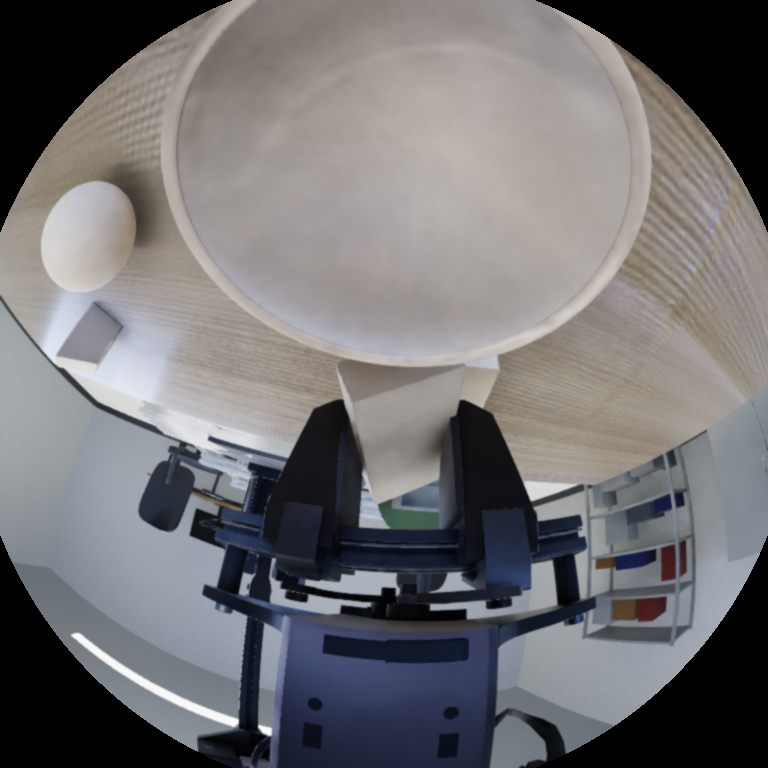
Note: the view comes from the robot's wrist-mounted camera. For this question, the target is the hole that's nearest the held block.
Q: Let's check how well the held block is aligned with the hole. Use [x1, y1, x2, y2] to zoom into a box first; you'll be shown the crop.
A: [290, 310, 520, 540]
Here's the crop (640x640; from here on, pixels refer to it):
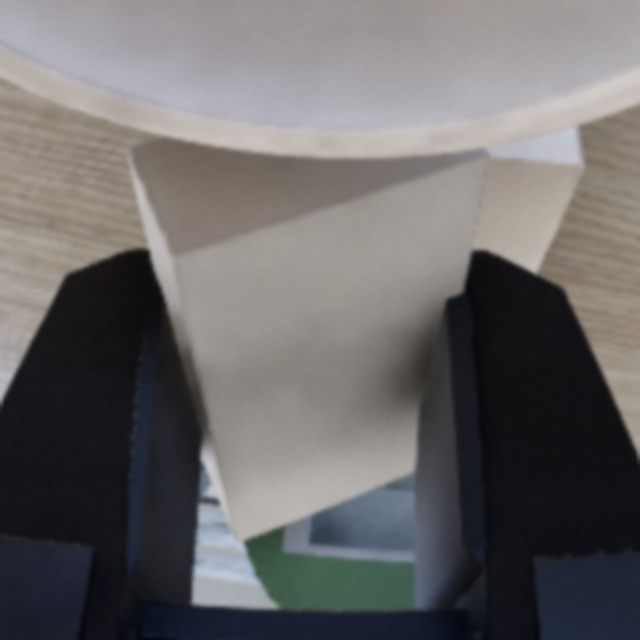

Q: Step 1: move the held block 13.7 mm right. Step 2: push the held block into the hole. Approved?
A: Not yet. Swing the held block's tail end 12° down in the image, pivoting on its leading end. Twist it 30° clockwise, as seen from its tail end. Then make that move, and push it straight in.

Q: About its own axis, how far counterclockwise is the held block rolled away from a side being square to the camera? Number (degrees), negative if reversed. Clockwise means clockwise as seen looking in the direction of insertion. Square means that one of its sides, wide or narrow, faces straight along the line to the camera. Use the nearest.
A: 23

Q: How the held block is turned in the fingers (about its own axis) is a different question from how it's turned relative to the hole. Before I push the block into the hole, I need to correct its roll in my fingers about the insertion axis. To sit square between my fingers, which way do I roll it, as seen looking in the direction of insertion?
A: Clockwise

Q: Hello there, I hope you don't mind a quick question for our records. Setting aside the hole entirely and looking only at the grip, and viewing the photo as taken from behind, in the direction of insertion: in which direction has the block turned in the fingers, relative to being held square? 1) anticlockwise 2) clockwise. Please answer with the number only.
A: 1

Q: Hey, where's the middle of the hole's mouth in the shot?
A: x=390, y=508

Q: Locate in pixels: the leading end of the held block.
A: x=312, y=464

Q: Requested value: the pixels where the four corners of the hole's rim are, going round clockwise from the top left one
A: x=312, y=461, x=473, y=471, x=469, y=554, x=303, y=543

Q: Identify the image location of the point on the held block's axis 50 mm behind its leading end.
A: x=306, y=228

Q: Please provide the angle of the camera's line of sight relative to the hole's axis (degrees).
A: 12°

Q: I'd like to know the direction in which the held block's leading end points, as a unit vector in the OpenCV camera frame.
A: [0.06, 0.71, 0.70]

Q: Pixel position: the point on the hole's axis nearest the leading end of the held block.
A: x=405, y=458

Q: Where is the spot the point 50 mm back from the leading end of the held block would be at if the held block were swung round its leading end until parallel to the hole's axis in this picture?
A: x=296, y=318

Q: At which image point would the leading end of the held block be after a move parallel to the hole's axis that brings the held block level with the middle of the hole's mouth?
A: x=317, y=513
